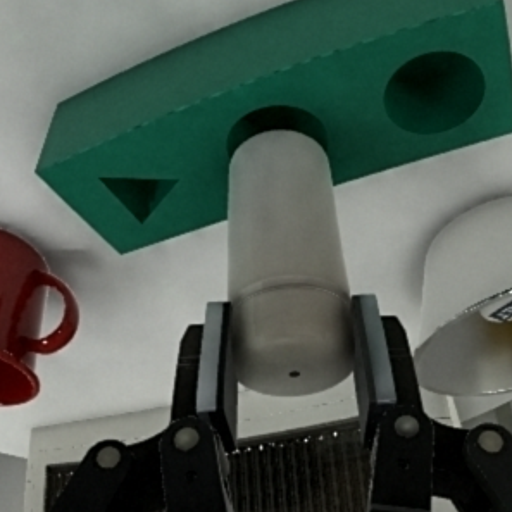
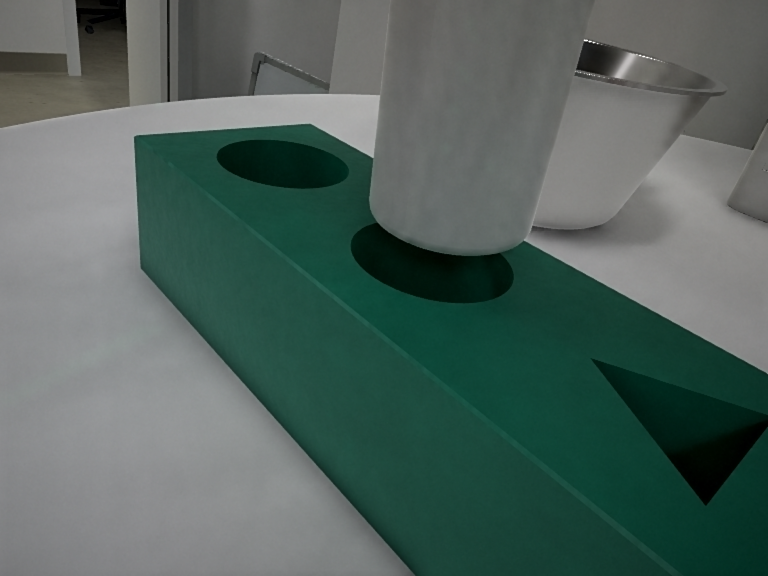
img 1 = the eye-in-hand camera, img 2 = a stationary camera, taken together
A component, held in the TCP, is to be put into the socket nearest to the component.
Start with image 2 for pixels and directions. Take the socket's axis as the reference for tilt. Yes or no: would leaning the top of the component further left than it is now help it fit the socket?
no
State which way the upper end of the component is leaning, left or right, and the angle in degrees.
Left, 3 degrees
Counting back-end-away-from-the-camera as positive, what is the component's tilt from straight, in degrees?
-3 degrees
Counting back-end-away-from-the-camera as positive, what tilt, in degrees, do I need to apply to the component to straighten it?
3 degrees
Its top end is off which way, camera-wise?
Toward the camera.
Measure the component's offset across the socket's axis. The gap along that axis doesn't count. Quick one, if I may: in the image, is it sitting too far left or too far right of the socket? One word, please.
right
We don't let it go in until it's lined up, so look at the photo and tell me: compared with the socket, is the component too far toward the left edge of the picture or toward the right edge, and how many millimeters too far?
Toward the right edge, 1.4 mm
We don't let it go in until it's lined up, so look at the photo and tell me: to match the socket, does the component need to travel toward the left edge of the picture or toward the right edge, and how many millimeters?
Toward the left edge, 1.4 mm
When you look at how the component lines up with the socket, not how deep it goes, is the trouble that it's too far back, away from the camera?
Yes
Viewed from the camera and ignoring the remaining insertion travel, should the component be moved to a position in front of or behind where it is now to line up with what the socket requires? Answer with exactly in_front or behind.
in_front
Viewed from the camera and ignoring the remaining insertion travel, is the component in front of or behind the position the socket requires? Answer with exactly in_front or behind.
behind
